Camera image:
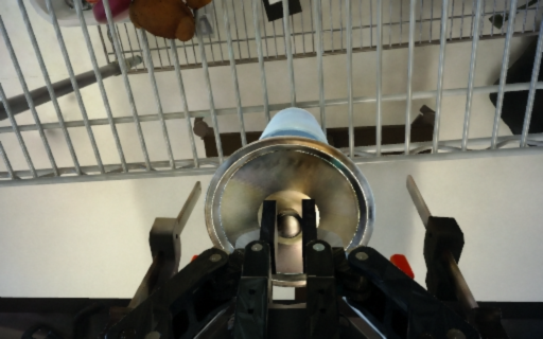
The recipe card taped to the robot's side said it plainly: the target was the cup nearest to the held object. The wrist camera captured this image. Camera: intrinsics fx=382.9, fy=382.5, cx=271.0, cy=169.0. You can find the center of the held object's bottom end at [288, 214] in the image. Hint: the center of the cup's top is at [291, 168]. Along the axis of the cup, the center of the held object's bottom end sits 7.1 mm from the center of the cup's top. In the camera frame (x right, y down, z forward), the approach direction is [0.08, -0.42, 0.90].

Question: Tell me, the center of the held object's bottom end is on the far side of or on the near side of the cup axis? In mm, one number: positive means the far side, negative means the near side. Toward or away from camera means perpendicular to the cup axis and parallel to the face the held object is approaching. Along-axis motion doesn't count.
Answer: 26.9
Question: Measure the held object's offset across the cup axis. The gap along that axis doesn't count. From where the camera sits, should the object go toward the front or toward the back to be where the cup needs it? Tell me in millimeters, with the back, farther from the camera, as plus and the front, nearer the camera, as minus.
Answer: -26.9 mm
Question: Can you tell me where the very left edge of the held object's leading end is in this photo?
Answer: [216, 208]
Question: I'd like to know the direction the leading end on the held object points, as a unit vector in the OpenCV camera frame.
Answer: [0.06, -0.35, 0.93]
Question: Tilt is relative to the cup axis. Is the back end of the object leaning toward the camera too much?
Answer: Yes
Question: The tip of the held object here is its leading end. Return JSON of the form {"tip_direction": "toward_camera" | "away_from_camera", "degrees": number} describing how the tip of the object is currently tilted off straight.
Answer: {"tip_direction": "away_from_camera", "degrees": 4}
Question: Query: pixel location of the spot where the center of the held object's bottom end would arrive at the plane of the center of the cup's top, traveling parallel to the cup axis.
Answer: [289, 208]
